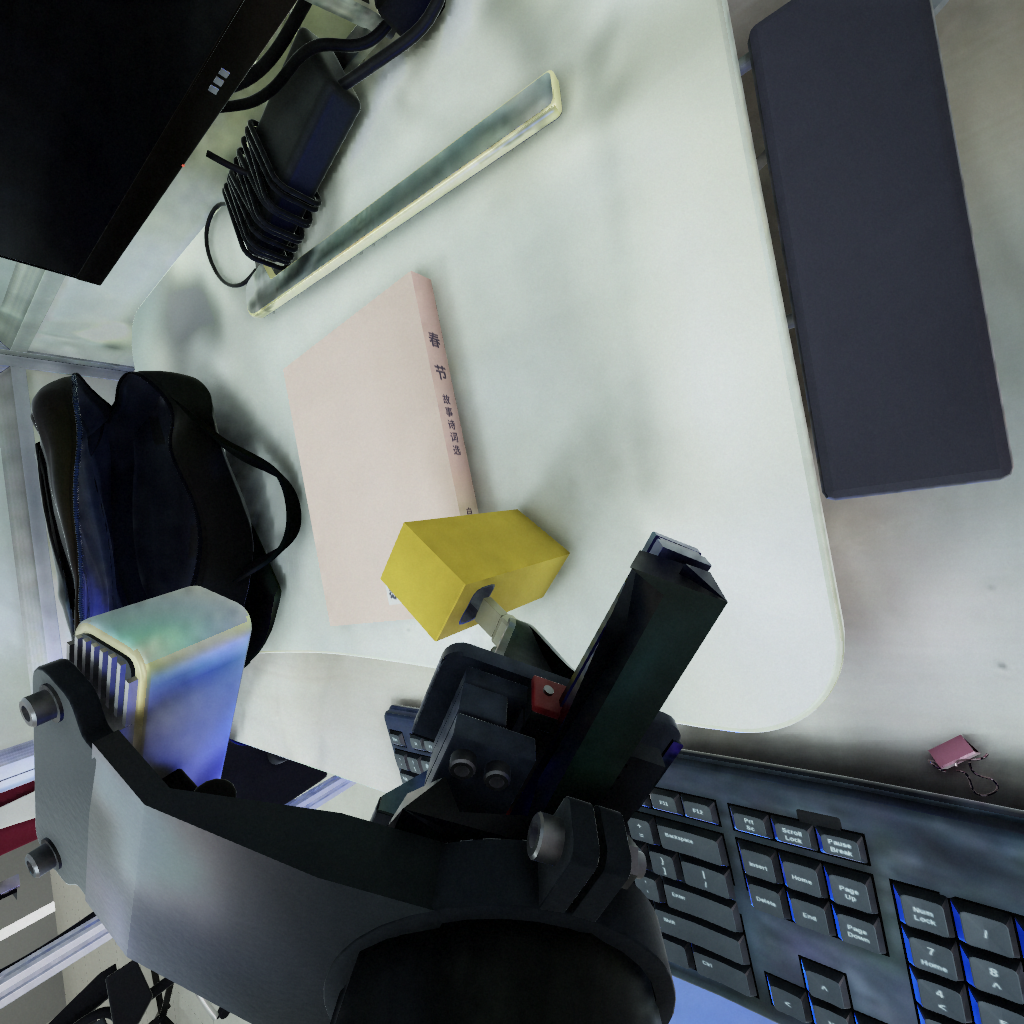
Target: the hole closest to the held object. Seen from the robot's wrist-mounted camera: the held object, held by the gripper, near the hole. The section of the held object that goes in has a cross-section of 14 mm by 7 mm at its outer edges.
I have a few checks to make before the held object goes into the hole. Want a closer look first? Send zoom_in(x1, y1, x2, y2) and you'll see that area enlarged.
zoom_in(430, 550, 530, 650)
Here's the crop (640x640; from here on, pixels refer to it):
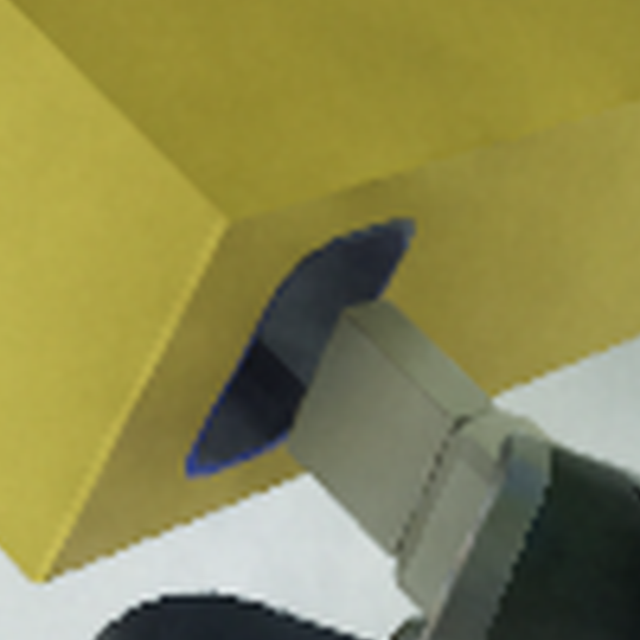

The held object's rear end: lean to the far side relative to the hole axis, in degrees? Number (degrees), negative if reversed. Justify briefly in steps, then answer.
If it were straight, the held object would be seen about 69° from end-on
It's seen about 60° from end-on
Its rear end leans 69 - 60 = 9° to the near side, so its leading end points to the far side
Final answer: -9

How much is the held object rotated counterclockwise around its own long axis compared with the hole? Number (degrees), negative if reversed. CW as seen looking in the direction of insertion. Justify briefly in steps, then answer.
Across its leading end, its midline runs from [303, 440] to [364, 300]
Matched to the hole, that would run from [303, 440] to [365, 300]
So it's rolled about 0°
Final answer: 0
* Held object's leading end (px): [333, 371]
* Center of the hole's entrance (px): [300, 348]
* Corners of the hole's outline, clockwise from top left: [297, 259], [419, 220], [303, 430], [180, 478]
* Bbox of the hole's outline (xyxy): [180, 220, 419, 478]
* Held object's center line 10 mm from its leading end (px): [427, 466]
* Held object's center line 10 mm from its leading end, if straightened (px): [433, 472]
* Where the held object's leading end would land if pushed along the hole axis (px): [306, 343]
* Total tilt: 8°
